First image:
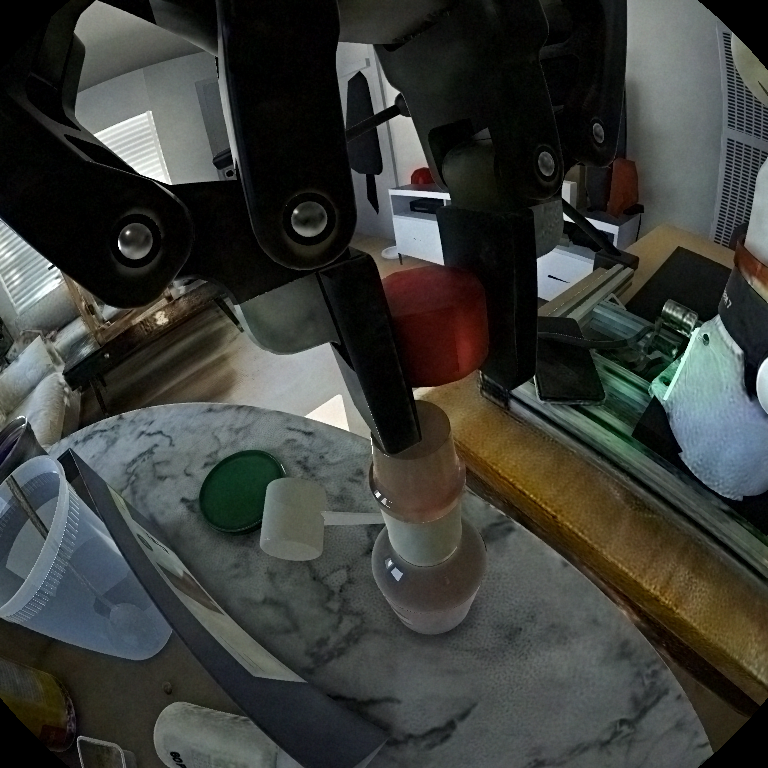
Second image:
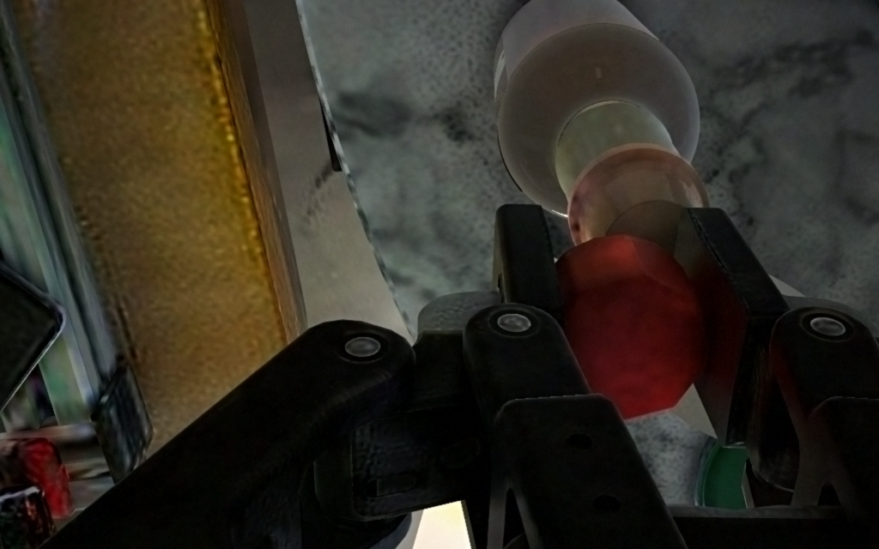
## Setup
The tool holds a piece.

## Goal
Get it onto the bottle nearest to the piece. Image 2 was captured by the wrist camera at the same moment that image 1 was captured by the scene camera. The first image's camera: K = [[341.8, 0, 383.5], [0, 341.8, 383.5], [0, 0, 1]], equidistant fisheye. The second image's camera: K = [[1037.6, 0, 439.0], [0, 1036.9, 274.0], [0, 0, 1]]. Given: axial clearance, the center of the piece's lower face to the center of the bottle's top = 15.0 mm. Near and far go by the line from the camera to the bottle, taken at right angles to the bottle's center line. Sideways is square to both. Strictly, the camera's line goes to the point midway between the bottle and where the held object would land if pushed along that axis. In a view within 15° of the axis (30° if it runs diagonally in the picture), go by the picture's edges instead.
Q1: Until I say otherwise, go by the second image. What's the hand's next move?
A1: Swing the piece's tail end 6 degrees closer to the camera, pivoting on its leading end. Move the piece 9.6 mm right. Then push it straight on.

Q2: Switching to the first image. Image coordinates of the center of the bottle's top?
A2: (409,427)

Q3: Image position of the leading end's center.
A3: (430,350)

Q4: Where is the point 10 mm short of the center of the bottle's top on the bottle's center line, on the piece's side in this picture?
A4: (405,394)

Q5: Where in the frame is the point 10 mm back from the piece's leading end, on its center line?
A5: (422,308)

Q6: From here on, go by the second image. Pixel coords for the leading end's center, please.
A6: (611,305)

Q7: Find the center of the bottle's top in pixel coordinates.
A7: (655,251)

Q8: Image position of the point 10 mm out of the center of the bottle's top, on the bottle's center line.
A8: (665,273)

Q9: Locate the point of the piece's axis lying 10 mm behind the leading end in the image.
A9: (622,337)

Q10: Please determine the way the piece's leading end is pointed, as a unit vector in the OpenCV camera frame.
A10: [-0.01, -0.46, 0.89]

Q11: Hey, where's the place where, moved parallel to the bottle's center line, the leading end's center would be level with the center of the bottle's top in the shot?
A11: (601,270)

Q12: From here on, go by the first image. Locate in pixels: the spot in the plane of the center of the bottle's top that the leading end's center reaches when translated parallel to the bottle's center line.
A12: (434,401)

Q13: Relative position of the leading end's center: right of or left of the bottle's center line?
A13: right

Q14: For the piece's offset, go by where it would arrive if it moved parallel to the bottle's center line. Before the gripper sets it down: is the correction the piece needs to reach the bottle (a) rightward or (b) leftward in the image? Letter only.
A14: b

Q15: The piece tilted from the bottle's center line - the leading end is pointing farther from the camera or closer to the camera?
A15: closer

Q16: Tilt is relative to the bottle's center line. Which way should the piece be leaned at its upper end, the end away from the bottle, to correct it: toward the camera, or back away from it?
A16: Toward the camera
